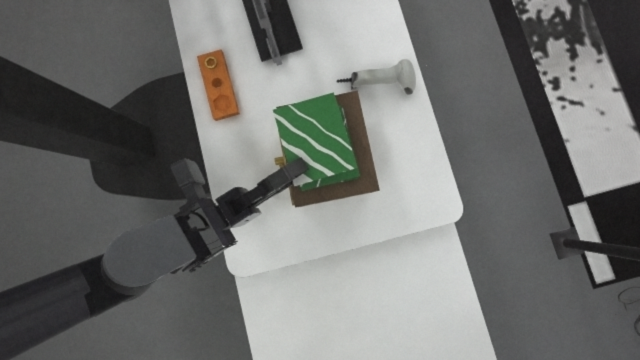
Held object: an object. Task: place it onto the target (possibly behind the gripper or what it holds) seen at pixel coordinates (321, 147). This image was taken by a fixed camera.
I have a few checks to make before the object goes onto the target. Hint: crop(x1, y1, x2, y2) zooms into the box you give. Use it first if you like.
crop(230, 50, 410, 230)
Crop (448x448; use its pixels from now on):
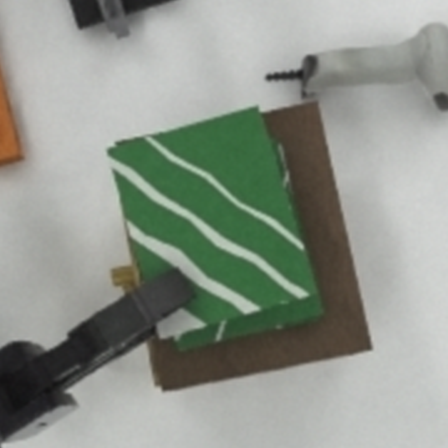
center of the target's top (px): (228, 242)
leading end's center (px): (210, 221)
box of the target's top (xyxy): [134, 137, 324, 351]
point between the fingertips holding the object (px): (189, 285)
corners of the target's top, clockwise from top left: (134, 173), (276, 137), (324, 313), (177, 351)
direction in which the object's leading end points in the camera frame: [0.01, 0.12, 0.99]

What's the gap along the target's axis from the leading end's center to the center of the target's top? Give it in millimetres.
Can't tell exactly when looking along the axis: about 14 to 67 mm. A side view would settle it.
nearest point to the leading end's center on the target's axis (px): (227, 231)
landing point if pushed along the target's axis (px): (212, 233)

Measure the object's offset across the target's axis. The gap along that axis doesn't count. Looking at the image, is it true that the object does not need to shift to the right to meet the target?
No

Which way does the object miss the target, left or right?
left

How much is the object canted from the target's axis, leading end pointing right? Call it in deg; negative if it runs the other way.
-0.6

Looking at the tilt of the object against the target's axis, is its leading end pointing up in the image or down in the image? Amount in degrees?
1.3 degrees down

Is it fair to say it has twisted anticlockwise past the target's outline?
Yes

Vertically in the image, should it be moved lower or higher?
Lower
